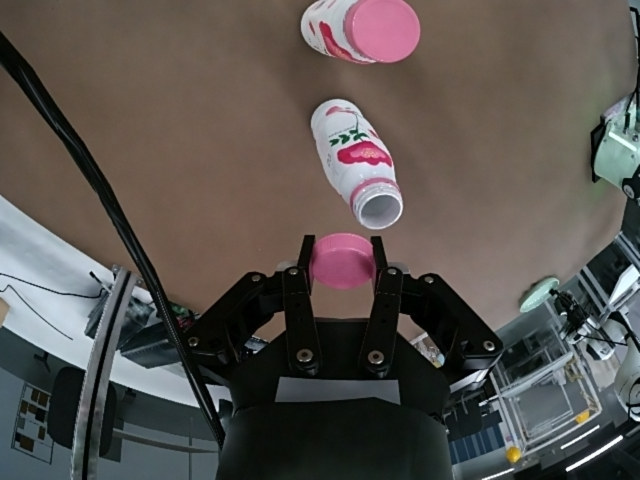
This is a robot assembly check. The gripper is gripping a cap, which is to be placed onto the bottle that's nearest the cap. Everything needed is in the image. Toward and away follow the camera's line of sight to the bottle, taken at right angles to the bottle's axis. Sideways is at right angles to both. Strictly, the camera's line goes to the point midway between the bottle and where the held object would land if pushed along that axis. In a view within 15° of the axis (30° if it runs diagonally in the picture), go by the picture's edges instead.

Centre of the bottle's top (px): (380, 212)
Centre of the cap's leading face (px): (343, 256)
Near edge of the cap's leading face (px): (333, 233)
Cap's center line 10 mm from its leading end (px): (343, 268)
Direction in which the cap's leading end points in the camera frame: [0.06, -0.70, 0.71]
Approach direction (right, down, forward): [-0.12, -0.68, 0.72]
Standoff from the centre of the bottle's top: 35.8 mm
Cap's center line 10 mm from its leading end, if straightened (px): (346, 268)
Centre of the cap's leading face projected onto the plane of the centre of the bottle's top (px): (334, 220)
